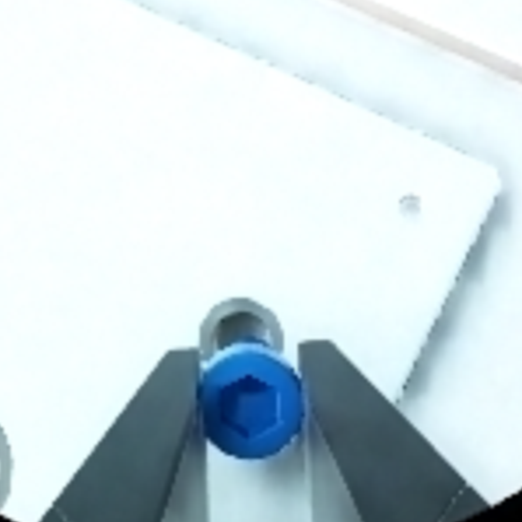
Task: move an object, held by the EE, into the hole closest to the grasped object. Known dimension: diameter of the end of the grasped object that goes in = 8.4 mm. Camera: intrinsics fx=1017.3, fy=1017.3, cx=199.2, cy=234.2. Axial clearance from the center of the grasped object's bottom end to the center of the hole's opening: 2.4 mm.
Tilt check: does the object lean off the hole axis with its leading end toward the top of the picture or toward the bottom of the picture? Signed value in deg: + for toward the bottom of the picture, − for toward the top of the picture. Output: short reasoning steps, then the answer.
Leading end at (250, 365)
20 mm back along its center line: (249, 389)
If it were straight, that would be at (240, 371)
The difference has a component of 18.3 px toward the bottom of the picture
At about 8.06 px/mm, that's 18.3 / 8.06 = 2.3 mm
Its rear end leans asin(2.3 / 20) = 7° that way, so its leading end points toward the top of the picture
Answer: -7
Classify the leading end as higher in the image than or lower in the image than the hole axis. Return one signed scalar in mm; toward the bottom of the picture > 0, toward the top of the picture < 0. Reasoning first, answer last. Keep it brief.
Leading end at (250, 365), hole at (240, 340)
Gap along the axis ≈ 2.4 mm
Pushed straight in, it lands at (251, 364)
Its miss has a component of 23.9 px toward the bottom of the picture
Scale that way ≈ 6.83 px/mm
Offset = 23.9 / 6.83 = 3.5 mm
Answer: 3.5
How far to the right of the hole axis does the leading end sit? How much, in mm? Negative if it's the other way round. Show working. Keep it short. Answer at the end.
Leading end at (250, 365), hole at (240, 340)
Gap along the axis ≈ 2.4 mm
Pushed straight in, it lands at (251, 364)
Its miss has a component of 10.6 px right
Scale that way ≈ 6.78 px/mm
Offset = 10.6 / 6.78 = 1.6 mm
Answer: 1.6
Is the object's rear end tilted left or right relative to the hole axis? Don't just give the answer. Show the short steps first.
Leading end at (250, 365)
20 mm back along its center line: (249, 389)
If it were straight, that would be at (240, 371)
The difference has a component of 9.6 px right
At about 7.97 px/mm, that's 9.6 / 7.97 = 1.2 mm
Its rear end leans asin(1.2 / 20) = 3° that way, so its leading end points left
Answer: Right
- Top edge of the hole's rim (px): (240, 310)
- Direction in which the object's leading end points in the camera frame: [0.05, -0.02, 1.00]
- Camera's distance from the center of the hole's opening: 15.1 cm
